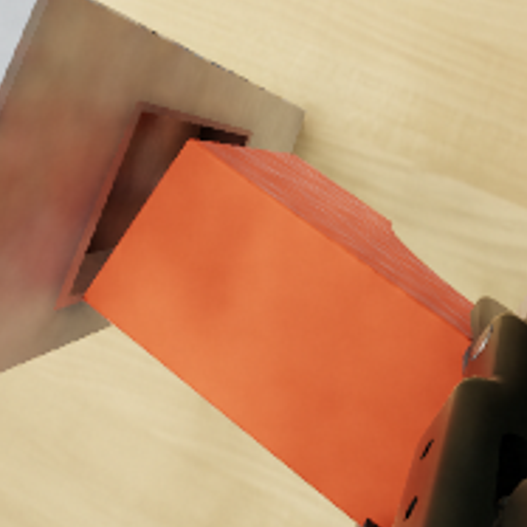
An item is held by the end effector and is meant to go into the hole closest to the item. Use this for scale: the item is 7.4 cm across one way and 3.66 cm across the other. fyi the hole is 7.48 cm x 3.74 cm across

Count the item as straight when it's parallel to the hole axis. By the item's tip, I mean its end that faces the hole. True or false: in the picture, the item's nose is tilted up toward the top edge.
True
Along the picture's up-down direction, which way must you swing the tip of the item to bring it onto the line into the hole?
Downward
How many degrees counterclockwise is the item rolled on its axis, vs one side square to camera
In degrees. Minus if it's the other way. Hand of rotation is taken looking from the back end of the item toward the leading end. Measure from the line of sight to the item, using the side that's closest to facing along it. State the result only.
14
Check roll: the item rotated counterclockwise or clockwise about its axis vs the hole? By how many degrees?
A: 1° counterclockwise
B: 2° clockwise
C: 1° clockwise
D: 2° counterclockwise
D
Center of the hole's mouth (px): [178, 198]
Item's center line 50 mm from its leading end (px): [380, 336]
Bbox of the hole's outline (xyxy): [67, 110, 248, 297]
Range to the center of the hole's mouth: 18.1 cm
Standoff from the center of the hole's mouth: 8.8 mm
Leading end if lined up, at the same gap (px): [211, 210]
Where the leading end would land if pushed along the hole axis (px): [178, 198]
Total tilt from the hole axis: 15°
